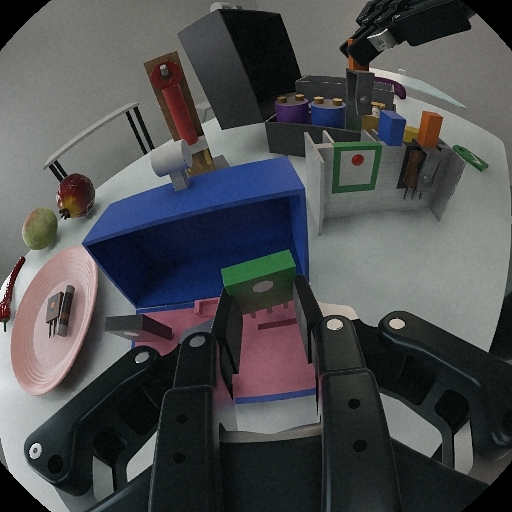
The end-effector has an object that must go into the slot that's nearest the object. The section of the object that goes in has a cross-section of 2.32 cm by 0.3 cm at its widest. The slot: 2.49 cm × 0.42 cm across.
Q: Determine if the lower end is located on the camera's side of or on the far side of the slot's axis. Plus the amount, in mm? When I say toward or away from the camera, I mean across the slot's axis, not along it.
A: Far side, 5.9 mm
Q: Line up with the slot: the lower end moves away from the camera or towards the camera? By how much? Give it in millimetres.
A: Towards, 5.9 mm
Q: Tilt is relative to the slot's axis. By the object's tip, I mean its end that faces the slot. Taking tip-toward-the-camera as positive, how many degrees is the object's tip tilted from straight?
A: -2 degrees
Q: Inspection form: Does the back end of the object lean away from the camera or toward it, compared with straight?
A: The back end leans 2° toward the camera.
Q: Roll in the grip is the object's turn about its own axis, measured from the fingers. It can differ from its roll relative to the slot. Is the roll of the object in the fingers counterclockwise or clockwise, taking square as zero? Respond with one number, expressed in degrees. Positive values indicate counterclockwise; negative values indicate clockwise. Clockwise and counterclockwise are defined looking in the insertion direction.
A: 9
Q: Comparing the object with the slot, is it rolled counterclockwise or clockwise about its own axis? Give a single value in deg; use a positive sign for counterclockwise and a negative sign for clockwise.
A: 8
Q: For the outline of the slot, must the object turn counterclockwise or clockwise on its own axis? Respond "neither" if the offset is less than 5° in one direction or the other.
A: Clockwise
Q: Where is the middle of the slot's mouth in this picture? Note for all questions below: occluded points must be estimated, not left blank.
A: (277, 324)
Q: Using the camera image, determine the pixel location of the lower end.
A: (270, 313)
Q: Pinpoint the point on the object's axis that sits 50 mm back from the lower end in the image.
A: (258, 272)
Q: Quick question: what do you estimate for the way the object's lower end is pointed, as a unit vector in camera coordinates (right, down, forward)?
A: [0.15, 0.56, 0.81]
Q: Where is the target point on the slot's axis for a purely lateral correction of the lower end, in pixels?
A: (276, 320)
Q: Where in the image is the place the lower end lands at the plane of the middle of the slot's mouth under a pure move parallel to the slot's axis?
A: (271, 317)
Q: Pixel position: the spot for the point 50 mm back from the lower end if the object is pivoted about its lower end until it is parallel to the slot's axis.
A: (256, 269)
